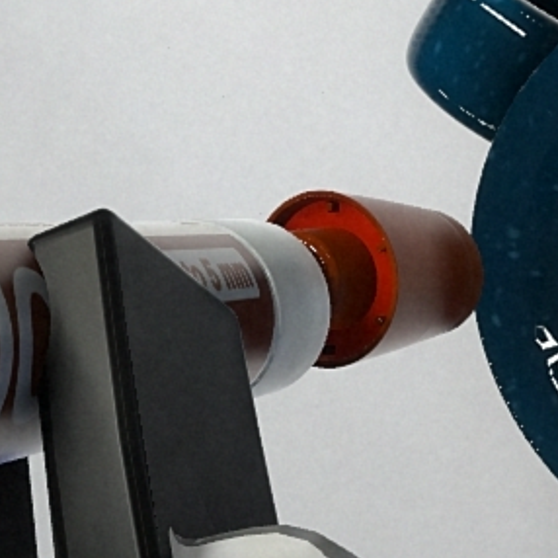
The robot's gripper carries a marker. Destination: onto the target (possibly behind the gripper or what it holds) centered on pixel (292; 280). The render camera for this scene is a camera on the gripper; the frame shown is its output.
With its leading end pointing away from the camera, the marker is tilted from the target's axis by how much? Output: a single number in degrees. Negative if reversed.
+17
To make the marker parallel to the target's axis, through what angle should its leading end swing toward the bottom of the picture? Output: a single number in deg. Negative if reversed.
+1
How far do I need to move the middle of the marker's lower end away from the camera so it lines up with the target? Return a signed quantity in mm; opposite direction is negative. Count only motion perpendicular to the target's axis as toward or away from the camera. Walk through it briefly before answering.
Leading end at [248, 306], target at [292, 280]
Gap along the axis ≈ 4.0 mm
Pushed straight on, it lands at [270, 304]
Its miss has a component of 23.8 px further from the camera
Scale that way ≈ 7.75 px/mm
Offset = 23.8 / 7.75 = 3.1 mm
Answer: -3.1
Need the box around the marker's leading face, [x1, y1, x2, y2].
[167, 218, 331, 395]
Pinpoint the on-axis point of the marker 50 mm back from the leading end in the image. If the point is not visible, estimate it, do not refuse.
[36, 334]
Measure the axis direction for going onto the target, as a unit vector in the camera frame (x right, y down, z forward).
[0.66, 0.12, 0.74]
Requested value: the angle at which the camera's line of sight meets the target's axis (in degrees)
35°
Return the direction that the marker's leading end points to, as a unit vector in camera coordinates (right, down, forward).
[0.42, 0.15, 0.89]
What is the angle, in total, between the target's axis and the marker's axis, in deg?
17°
